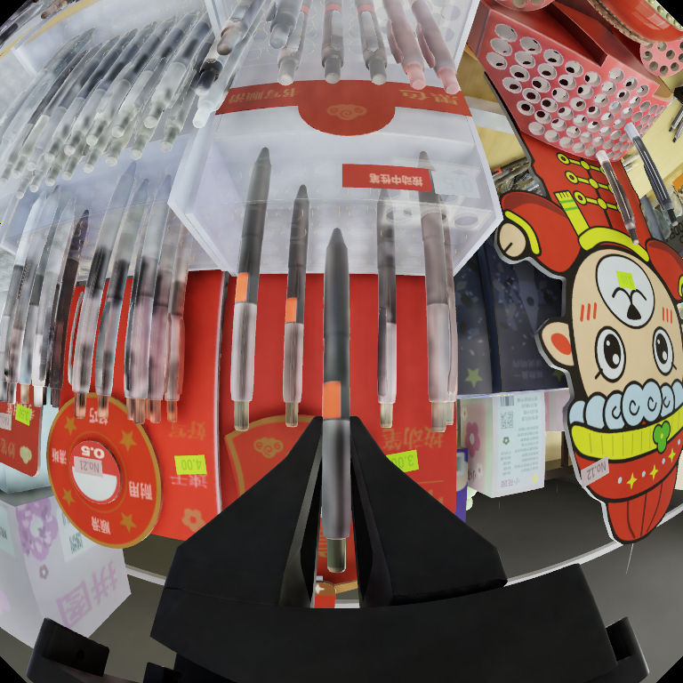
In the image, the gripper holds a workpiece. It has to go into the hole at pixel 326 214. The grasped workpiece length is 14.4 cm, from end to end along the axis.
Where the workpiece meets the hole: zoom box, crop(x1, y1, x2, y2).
crop(280, 170, 390, 280)
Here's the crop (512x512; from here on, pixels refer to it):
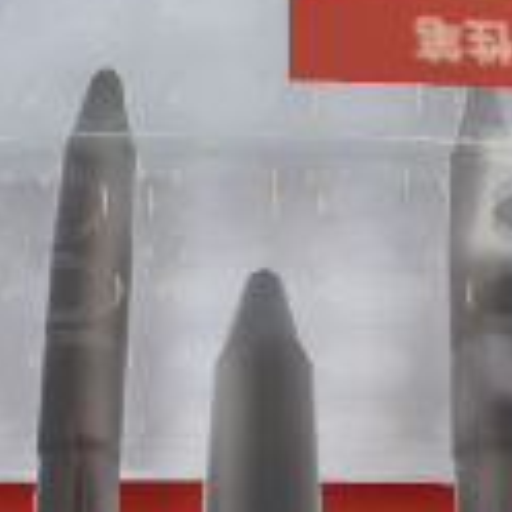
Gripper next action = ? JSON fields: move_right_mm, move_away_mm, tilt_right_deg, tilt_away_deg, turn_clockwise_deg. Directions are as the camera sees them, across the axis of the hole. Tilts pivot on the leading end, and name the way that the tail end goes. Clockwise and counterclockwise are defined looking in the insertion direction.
{"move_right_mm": -5.3, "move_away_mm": -6.9, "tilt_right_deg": 0, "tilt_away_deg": 12, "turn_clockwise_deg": 0}
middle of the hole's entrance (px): [213, 207]
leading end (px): [263, 275]
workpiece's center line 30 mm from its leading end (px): [262, 509]
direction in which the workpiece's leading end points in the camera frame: [0.00, -0.91, 0.40]
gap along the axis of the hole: 4 mm
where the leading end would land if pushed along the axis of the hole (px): [264, 245]
